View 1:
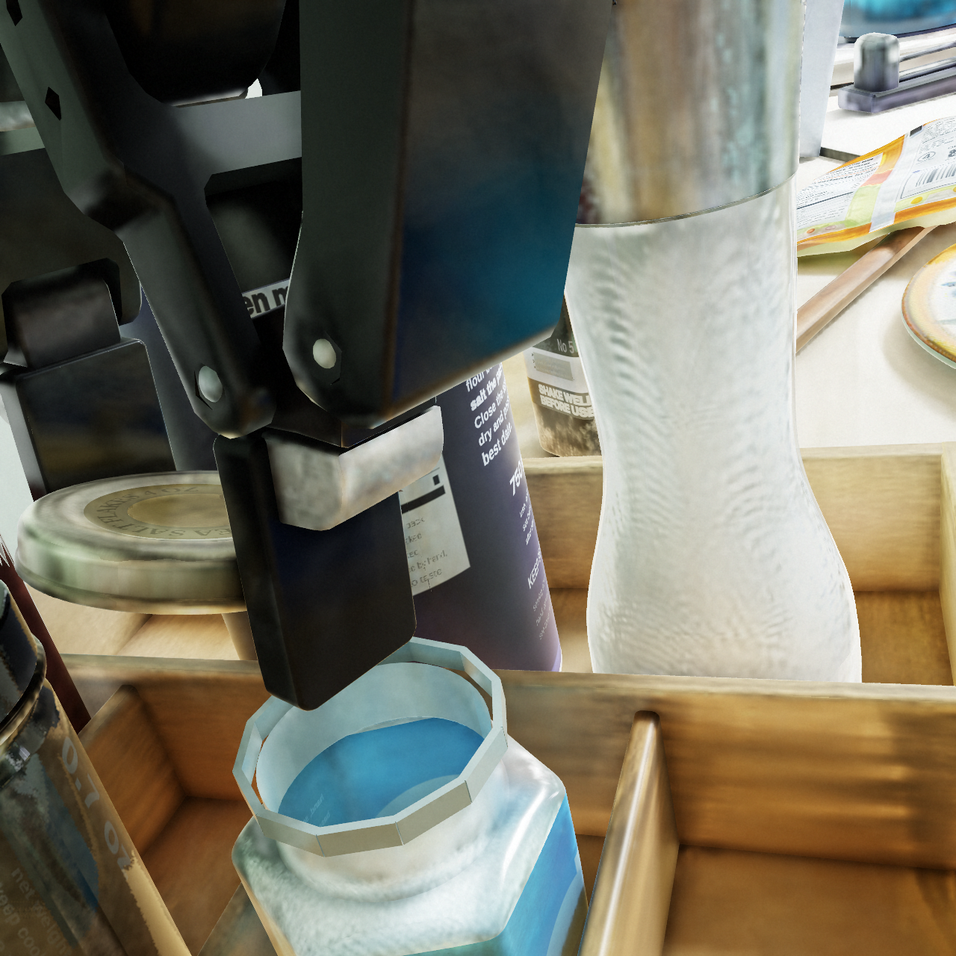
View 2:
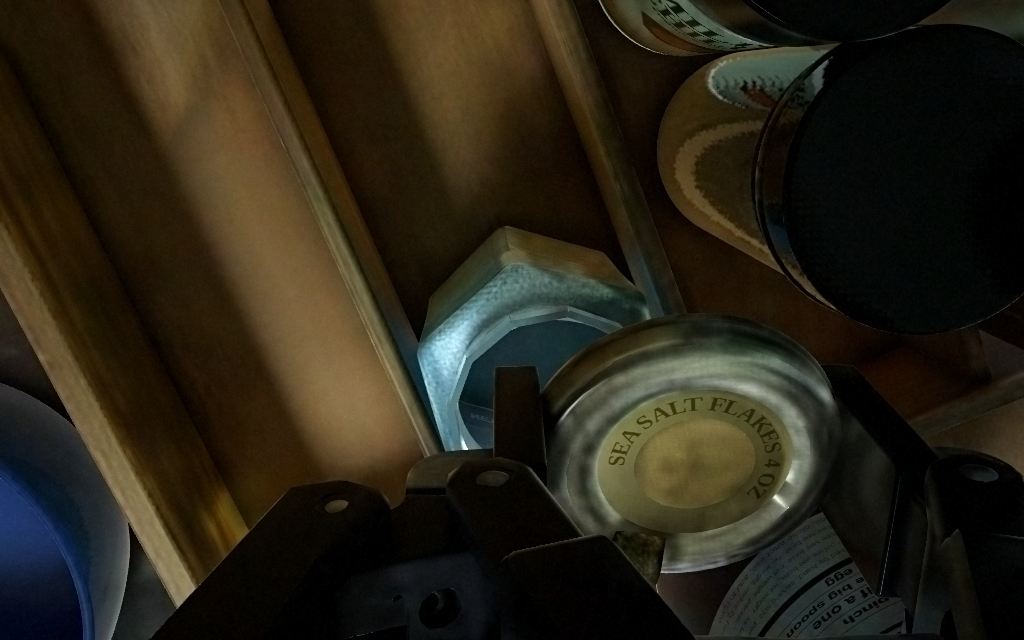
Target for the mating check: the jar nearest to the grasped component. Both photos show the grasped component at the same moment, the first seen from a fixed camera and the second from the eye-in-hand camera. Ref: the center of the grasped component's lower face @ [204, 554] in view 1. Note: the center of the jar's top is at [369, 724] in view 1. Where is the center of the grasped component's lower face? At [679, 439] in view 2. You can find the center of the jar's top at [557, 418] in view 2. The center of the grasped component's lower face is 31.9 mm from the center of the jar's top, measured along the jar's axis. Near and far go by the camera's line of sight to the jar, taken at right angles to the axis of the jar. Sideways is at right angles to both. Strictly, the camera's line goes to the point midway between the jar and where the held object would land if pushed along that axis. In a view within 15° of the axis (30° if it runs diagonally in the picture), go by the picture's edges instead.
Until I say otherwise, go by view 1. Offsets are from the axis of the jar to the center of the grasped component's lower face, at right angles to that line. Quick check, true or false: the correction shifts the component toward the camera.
True
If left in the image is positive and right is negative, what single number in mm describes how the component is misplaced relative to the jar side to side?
+14 mm
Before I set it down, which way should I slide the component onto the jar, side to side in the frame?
Right
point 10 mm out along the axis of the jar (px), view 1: [352, 673]
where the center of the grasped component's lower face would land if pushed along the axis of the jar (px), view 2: [641, 382]
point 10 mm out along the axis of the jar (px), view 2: [564, 435]
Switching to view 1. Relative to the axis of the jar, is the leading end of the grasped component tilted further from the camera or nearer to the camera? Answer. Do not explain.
nearer
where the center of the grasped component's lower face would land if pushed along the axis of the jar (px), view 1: [269, 719]
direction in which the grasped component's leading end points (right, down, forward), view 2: [-0.03, -0.57, 0.82]
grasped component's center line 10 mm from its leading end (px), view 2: [691, 483]
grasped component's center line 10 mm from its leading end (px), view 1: [204, 487]
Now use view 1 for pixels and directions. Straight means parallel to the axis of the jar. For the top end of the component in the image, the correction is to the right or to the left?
left
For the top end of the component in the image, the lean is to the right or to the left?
right
